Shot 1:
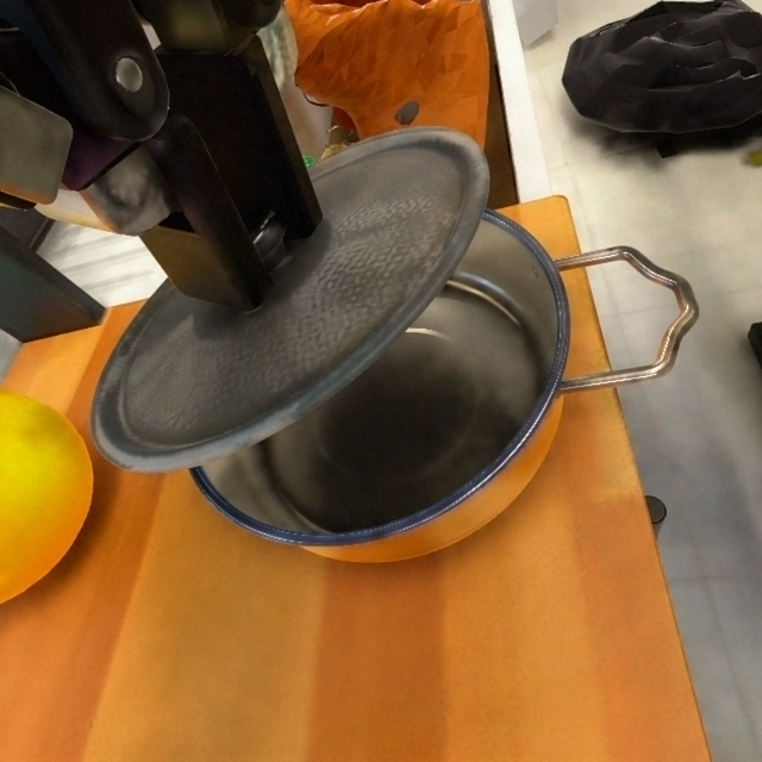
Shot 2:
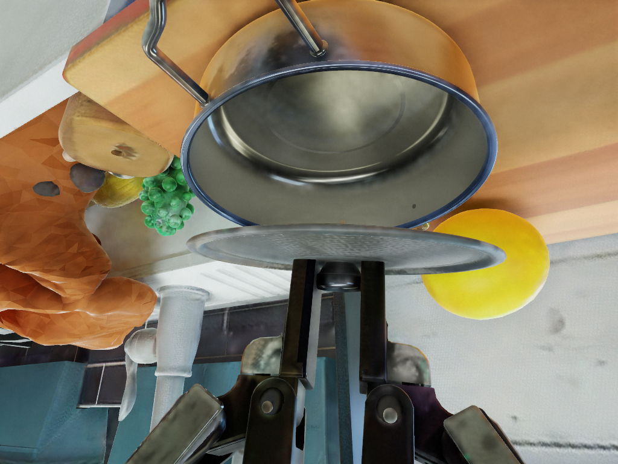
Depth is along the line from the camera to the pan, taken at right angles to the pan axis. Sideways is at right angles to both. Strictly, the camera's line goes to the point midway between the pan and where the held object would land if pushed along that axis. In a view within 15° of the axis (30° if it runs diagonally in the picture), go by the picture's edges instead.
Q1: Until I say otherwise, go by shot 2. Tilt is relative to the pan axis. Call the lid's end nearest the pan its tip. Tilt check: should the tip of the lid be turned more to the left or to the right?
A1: left

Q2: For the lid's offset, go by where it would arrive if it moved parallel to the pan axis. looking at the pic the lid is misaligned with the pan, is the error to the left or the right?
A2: to the right

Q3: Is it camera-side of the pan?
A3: No.

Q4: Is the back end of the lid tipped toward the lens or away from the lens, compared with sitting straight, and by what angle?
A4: Away from the lens, 13°

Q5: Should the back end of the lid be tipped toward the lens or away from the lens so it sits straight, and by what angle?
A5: Toward the lens, 13°
